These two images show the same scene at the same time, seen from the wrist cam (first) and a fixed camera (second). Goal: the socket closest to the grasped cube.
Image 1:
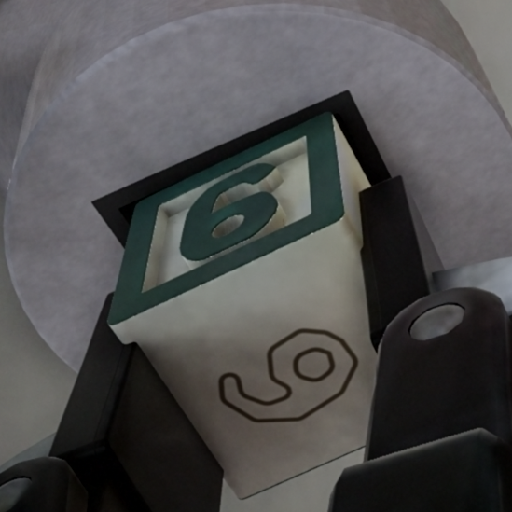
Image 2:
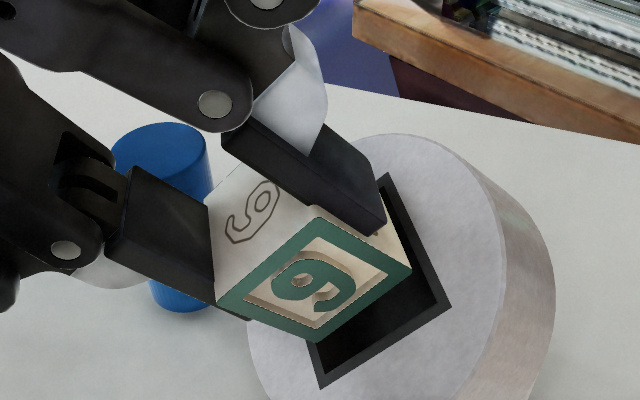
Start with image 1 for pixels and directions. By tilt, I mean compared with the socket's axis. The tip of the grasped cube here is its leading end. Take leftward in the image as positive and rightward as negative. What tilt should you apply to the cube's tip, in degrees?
3°
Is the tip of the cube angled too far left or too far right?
Too far right
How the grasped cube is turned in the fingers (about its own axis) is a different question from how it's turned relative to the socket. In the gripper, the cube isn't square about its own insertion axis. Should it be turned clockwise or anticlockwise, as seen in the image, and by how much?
clockwise, 2°
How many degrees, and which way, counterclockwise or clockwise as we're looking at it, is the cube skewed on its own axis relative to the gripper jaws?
2 degrees counterclockwise
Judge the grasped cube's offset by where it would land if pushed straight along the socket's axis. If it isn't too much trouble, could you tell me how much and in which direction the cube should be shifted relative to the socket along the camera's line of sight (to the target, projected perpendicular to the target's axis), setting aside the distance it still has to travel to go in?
3.9 mm away from the camera
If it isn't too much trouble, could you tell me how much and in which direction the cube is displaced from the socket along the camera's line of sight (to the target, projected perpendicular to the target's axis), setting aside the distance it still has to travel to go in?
3.9 mm toward the camera
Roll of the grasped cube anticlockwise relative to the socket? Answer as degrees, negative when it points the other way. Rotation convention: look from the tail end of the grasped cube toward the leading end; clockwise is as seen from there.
2
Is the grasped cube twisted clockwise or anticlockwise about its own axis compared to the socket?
Anticlockwise
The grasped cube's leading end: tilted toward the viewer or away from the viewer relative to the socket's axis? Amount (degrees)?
7 degrees away
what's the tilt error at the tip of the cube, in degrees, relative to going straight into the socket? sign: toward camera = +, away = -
-7°
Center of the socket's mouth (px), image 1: x=279, y=248
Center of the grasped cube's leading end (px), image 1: x=283, y=242
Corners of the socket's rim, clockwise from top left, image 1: x=116, y=208, x=338, y=112, x=424, y=285, x=228, y=366
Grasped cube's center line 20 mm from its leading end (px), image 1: x=286, y=322
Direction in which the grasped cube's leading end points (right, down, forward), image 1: [-0.12, -0.49, 0.86]
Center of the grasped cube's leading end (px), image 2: x=346, y=257
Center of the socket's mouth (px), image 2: x=355, y=277
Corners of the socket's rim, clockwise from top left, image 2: x=289, y=257, x=383, y=185, x=437, y=302, x=324, y=374
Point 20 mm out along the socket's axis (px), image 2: x=299, y=257
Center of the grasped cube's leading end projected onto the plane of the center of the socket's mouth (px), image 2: x=356, y=261
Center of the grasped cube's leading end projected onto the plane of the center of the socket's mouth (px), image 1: x=281, y=226
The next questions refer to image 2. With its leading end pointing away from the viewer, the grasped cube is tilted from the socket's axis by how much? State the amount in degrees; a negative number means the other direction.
-6
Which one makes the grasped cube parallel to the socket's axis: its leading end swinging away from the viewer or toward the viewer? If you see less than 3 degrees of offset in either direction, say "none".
Away
